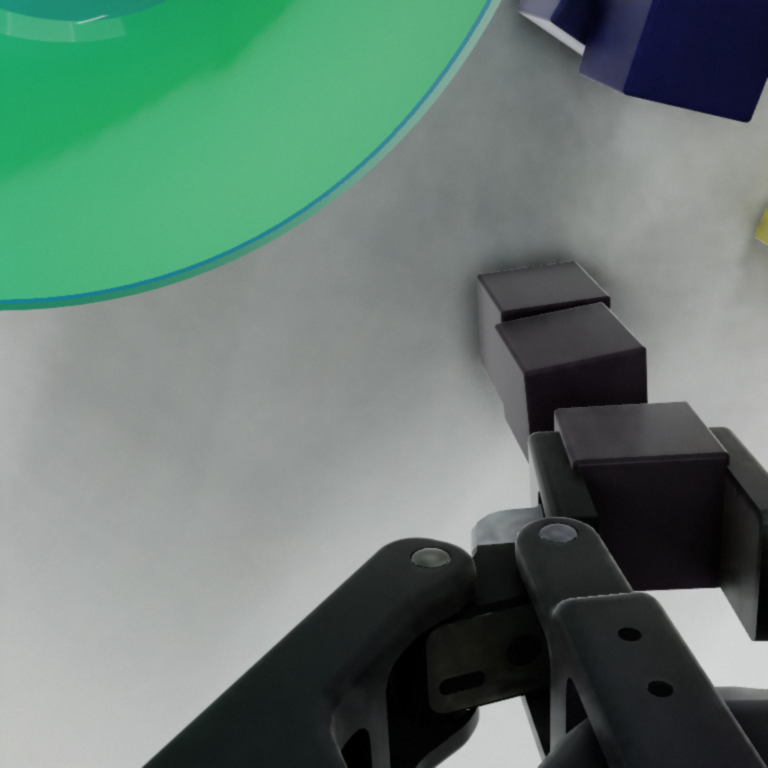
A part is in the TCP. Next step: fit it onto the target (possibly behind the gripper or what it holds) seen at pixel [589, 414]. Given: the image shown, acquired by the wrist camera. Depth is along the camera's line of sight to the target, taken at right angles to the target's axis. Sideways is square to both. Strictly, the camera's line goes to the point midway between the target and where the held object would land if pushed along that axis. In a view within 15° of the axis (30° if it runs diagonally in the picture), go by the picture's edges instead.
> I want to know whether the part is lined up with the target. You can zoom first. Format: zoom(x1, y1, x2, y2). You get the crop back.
zoom(428, 320, 768, 660)
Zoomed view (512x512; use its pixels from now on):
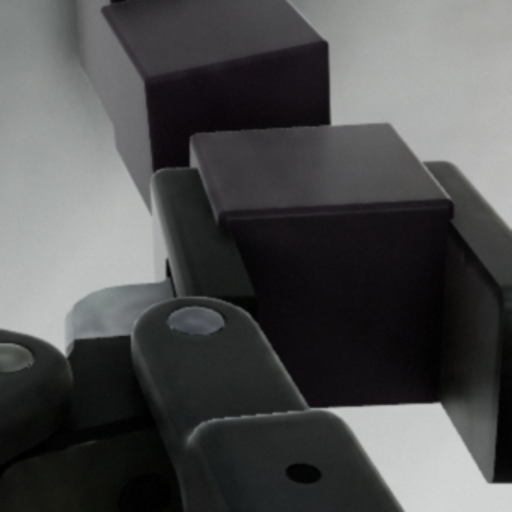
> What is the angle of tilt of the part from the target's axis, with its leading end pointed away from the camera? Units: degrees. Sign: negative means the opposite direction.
13
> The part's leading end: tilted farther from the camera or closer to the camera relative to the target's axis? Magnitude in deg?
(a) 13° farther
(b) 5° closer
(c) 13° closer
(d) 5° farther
a
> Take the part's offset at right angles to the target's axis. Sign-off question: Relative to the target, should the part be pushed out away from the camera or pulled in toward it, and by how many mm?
In toward the camera, 4.0 mm
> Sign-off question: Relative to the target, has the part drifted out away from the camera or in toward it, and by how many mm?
Out away from the camera, 4.0 mm
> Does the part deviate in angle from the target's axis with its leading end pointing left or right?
Right
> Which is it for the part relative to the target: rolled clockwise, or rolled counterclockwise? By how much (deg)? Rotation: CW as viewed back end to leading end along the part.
5° clockwise
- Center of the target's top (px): (243, 142)
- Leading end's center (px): (289, 217)
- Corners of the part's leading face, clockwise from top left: (188, 131), (392, 119), (386, 300), (191, 309)
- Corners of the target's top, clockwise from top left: (144, 80), (332, 40), (335, 200), (160, 238)
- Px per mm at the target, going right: 7.4
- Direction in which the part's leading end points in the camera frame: [0.05, -0.33, 0.94]
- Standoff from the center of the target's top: 13.7 mm
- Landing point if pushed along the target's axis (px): (252, 164)
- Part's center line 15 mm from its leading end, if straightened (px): (335, 284)
